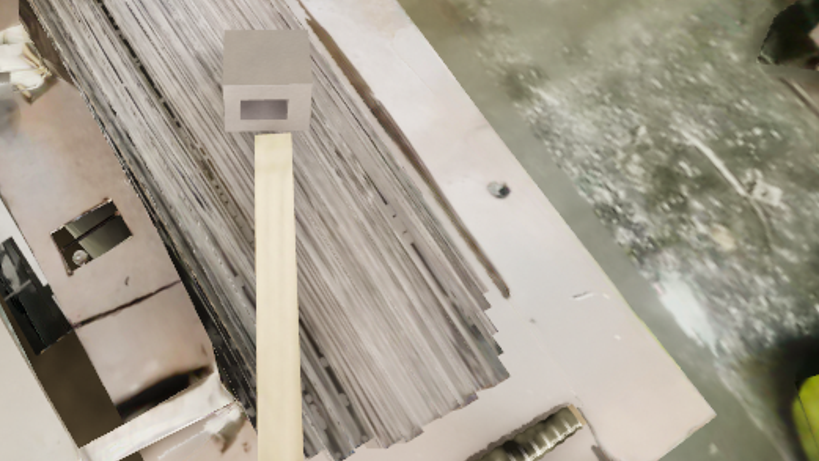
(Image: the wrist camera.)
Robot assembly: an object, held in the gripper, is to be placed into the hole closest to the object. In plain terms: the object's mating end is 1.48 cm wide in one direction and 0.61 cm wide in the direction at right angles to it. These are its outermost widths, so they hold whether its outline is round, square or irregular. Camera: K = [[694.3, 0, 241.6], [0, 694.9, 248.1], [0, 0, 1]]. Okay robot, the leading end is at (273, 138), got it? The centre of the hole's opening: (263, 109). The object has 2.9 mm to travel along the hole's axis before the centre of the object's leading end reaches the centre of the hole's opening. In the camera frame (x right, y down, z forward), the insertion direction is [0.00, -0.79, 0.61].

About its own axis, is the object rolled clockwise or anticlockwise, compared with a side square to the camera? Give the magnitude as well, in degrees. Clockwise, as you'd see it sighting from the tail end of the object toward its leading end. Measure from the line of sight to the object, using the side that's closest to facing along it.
5° anticlockwise
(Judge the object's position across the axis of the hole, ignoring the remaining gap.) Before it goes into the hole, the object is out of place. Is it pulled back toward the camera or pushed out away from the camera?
Pushed out
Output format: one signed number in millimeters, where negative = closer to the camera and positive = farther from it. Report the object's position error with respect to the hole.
12.2
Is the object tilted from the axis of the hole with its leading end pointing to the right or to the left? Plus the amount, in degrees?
1° right
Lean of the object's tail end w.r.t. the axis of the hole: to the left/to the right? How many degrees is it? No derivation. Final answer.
1° left
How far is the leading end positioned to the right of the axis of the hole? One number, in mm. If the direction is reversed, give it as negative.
+3.3
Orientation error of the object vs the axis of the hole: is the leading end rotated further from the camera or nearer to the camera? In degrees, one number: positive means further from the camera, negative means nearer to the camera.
-12
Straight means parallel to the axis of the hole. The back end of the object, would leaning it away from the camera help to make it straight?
No
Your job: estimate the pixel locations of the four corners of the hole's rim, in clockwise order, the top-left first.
(239, 99), (288, 99), (287, 119), (239, 120)
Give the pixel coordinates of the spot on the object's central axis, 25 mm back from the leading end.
(274, 193)
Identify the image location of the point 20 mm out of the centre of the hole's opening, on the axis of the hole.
(264, 146)
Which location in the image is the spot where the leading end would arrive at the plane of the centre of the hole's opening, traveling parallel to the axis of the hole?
(273, 133)
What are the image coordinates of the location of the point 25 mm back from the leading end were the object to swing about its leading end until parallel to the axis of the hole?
(274, 184)
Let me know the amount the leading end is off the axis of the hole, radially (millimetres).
12.7
